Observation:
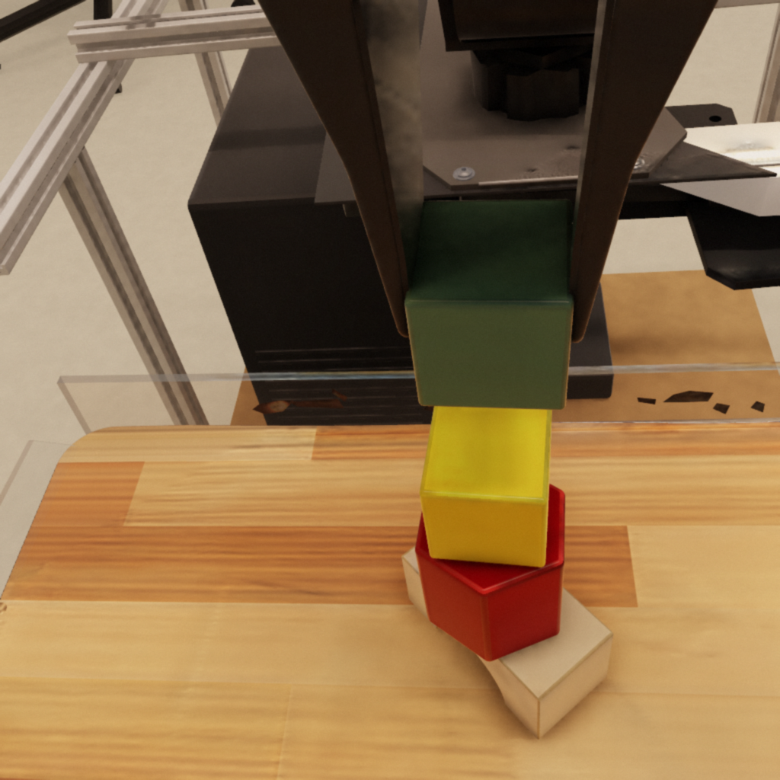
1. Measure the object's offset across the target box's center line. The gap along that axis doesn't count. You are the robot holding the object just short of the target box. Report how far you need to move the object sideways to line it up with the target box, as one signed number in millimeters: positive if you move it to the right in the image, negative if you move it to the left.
-2.7 mm
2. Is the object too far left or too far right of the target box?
right
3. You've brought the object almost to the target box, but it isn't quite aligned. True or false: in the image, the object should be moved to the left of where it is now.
True
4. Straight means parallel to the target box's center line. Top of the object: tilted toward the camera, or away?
Toward
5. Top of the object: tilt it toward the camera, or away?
Away
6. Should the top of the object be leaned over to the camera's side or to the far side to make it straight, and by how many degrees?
To the far side, 3 degrees.
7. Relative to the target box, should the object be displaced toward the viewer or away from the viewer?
Toward the viewer
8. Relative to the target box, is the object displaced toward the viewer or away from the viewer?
Away from the viewer
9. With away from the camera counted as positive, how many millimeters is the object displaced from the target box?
1.9 mm
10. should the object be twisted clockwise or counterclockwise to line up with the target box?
clockwise
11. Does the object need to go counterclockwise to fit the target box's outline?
No
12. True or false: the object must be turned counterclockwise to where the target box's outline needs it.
False
